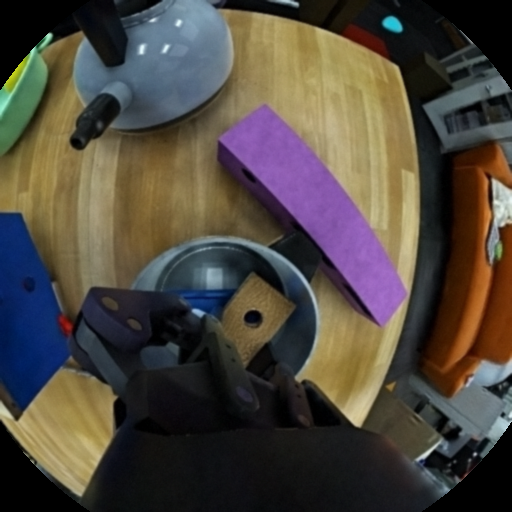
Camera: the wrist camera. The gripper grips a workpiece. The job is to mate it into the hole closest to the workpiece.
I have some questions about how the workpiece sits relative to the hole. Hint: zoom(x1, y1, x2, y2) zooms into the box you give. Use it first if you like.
zoom(190, 160, 390, 360)
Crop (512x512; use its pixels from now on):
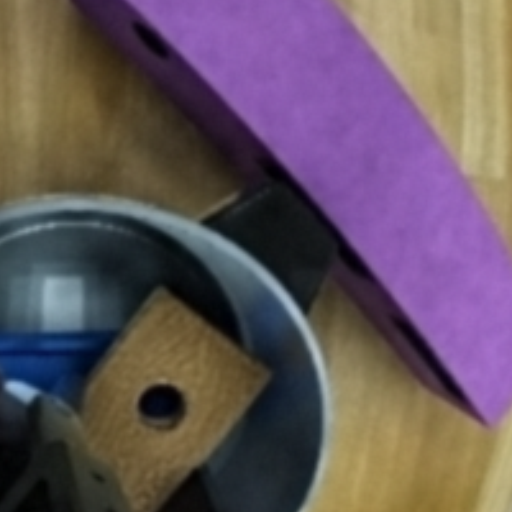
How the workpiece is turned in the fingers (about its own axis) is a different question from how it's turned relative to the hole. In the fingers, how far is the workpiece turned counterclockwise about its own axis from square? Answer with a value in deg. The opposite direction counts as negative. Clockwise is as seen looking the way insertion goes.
1.4
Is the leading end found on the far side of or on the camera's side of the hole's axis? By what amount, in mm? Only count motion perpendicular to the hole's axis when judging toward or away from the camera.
Hard to tell from this view: probably between 0.0 mm and 13.0 mm to the far side. I'd look again from closer, or from another side.
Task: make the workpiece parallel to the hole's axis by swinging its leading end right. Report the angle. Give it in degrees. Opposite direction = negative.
6.7
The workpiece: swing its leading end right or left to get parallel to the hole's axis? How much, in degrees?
right, 6.7°
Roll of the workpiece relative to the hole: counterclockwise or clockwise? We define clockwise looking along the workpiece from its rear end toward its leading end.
counterclockwise
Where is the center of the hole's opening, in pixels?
[317, 221]
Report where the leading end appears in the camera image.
[217, 328]
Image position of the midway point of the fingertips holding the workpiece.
[118, 443]
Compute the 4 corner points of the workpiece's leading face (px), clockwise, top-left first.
[159, 283], [265, 365], [275, 373], [162, 286]
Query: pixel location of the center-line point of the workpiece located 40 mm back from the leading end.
[131, 437]
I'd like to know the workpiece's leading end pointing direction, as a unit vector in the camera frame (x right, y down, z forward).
[0.61, -0.79, 0.06]
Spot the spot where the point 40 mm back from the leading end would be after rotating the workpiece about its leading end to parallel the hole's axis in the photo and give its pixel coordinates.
[119, 426]
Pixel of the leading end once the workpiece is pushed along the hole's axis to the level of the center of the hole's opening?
[315, 224]
